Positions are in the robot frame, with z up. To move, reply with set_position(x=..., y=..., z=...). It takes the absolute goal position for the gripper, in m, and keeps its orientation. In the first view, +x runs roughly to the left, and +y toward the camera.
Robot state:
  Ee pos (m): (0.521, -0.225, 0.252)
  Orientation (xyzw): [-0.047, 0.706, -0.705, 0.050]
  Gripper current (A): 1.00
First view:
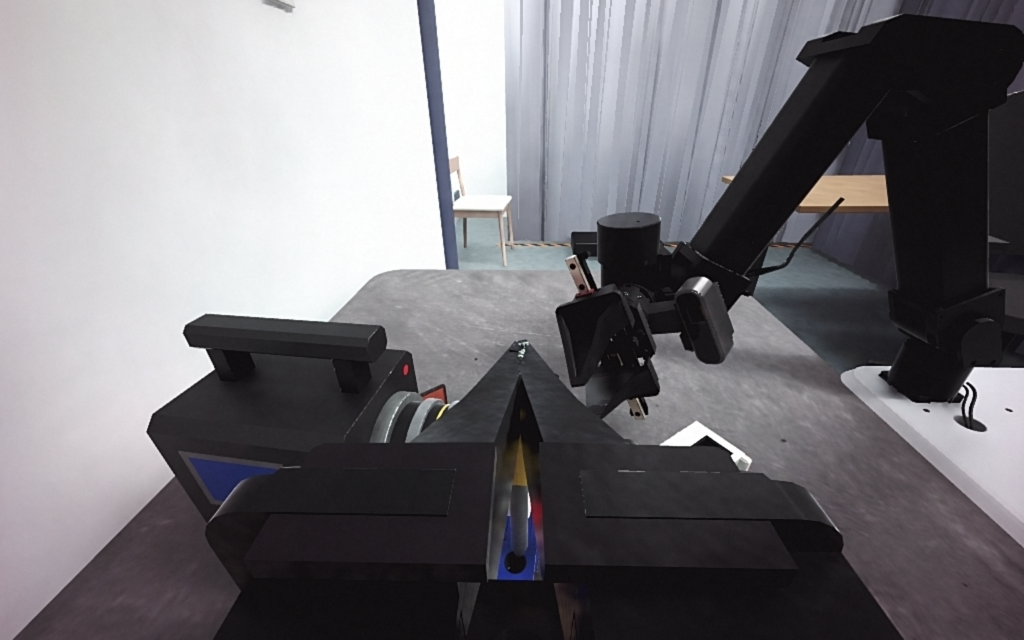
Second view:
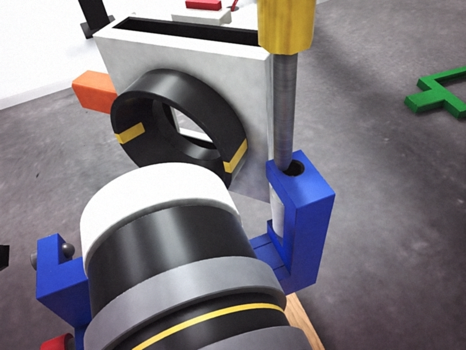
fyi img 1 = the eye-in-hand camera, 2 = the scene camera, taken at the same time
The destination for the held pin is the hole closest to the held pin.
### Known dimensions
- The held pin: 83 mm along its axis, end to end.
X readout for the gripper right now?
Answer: 0.521 m
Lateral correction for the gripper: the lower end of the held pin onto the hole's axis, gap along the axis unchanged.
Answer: set_position(x=0.522, y=-0.221, z=0.252)
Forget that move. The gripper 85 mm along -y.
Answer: set_position(x=0.521, y=-0.310, z=0.252)
